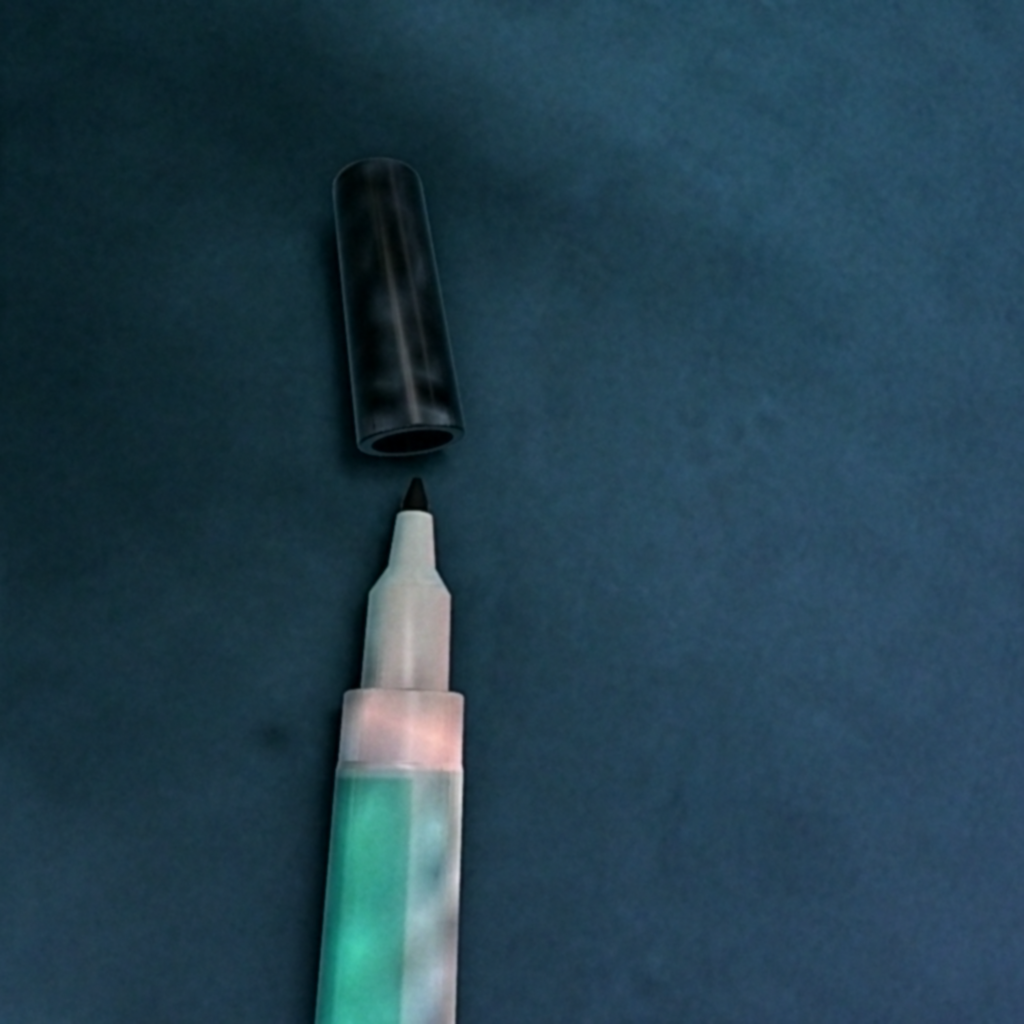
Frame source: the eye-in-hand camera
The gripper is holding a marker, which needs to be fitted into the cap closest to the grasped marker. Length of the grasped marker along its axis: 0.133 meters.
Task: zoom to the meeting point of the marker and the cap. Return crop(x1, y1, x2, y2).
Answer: crop(230, 360, 530, 660)
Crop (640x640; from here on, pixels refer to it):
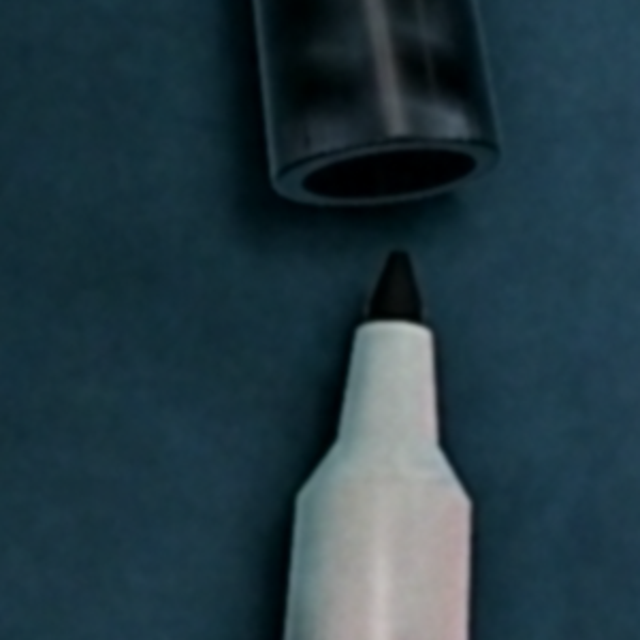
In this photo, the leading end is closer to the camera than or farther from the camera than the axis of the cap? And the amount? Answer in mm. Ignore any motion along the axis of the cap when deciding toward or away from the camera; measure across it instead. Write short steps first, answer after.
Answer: Leading end at (398, 254), cap at (390, 174)
Gap along the axis ≈ 5.3 mm
Pushed straight in, it lands at (388, 183)
Its miss has a component of 8.2 px farther from the camera
Scale that way ≈ 3.62 px/mm
Offset = 8.2 / 3.62 = 2.3 mm
=> 2.3 mm farther
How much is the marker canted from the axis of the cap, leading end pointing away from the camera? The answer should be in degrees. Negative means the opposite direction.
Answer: 9
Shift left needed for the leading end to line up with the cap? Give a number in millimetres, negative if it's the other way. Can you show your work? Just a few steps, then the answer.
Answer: Leading end at (398, 254), cap at (390, 174)
Gap along the axis ≈ 5.3 mm
Pushed straight in, it lands at (388, 183)
Its miss has a component of 2.3 px left
Scale that way ≈ 14.13 px/mm
Offset = 2.3 / 14.13 = 0.2 mm
=> -0.2
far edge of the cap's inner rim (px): (392, 196)
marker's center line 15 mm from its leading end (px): (387, 458)
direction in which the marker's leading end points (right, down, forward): [0.01, -0.94, 0.33]
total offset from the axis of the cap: 2.3 mm
